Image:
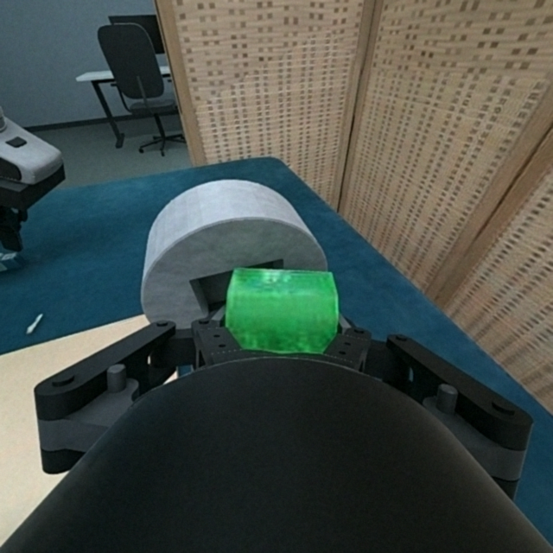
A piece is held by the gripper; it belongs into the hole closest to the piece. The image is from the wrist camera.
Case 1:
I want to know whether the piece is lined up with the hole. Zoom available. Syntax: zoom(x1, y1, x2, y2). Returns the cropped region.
zoom(90, 90, 390, 390)
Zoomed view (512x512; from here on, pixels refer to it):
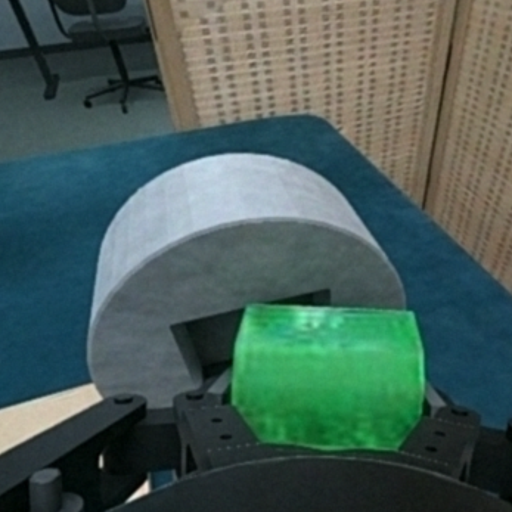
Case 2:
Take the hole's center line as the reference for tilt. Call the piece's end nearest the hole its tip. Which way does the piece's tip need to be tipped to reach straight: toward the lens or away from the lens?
Toward the lens, by 11°.
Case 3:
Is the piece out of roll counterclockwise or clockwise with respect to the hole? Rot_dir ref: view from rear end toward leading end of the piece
Clockwise
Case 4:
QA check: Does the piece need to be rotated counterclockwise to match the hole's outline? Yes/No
Yes
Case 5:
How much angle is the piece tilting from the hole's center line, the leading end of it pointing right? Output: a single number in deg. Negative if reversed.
17
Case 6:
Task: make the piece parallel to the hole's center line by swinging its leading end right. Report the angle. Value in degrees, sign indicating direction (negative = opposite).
-17
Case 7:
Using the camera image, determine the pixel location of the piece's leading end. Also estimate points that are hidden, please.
(326, 366)
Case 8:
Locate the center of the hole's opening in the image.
(263, 356)
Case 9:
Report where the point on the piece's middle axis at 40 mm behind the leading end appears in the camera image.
(324, 446)
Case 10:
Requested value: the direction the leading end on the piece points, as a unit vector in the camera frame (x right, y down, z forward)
[0.03, -0.59, 0.81]
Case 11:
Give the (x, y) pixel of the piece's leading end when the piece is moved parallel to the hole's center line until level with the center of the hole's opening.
(315, 339)
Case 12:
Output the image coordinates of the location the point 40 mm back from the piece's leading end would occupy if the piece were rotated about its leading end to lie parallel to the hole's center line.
(360, 450)
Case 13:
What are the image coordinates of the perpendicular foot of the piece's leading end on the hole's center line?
(270, 384)
